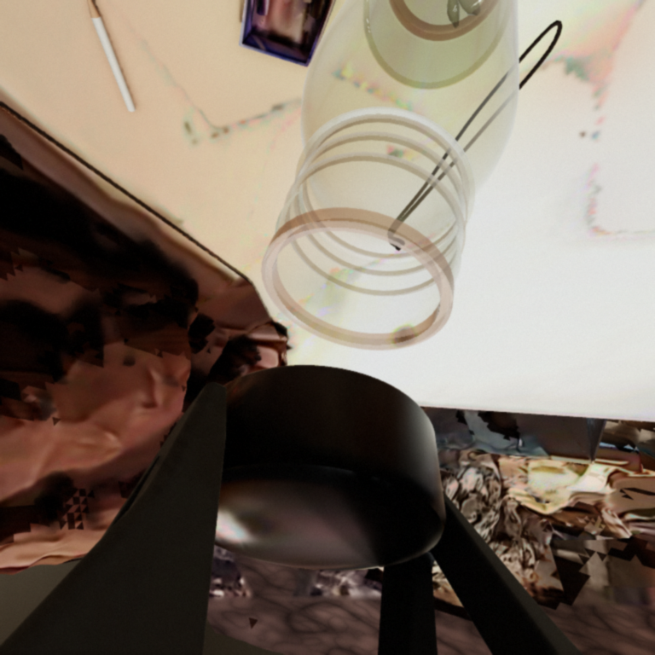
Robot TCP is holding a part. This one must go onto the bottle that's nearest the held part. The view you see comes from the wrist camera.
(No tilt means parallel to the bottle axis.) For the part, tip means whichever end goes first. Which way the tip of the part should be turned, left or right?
It should be turned to the right.
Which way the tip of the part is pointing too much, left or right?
It points too much to the left.
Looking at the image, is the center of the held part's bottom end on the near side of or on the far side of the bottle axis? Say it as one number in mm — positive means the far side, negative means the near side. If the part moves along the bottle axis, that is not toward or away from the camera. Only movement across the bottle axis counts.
17.0
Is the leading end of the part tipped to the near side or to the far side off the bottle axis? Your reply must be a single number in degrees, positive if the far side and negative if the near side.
14
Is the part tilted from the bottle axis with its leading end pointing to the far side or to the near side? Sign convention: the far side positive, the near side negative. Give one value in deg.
14
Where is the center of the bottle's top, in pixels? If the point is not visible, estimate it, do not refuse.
[352, 298]
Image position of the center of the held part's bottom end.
[317, 439]
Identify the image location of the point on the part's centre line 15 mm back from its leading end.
[310, 503]
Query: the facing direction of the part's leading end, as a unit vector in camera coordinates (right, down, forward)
[0.07, -0.68, 0.73]
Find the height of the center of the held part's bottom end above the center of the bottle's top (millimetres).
29.9
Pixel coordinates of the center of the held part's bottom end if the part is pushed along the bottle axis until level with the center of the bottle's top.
[346, 336]
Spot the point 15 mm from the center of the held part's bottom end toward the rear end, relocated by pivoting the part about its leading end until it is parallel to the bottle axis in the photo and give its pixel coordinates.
[299, 505]
